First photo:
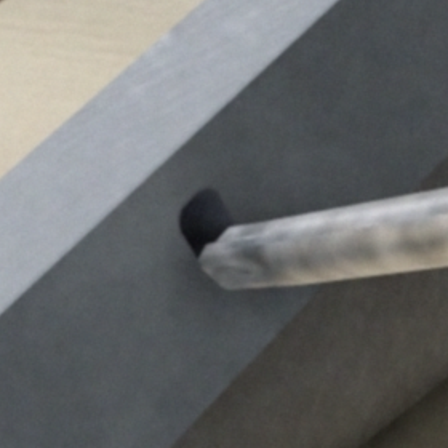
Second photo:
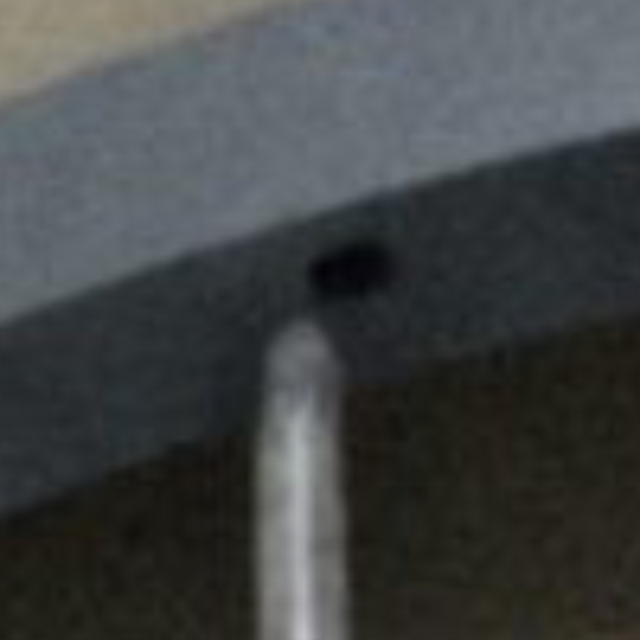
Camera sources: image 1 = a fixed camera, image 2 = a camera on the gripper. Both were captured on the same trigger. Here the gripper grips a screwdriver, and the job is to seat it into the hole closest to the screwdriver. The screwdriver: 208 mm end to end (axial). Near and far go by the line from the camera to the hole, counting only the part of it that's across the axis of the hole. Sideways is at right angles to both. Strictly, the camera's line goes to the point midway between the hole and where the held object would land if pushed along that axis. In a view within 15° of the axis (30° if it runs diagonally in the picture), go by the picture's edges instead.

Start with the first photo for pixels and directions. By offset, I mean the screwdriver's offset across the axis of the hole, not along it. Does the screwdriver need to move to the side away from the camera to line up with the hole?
Yes
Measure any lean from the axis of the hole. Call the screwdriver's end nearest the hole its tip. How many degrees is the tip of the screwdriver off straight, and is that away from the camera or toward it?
15°, away from the camera
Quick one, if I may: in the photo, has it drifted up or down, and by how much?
Down, 3.3 mm
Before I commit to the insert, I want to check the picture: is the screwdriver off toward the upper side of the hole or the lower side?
It's off toward the lower side in the picture.
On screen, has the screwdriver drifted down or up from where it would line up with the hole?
Down
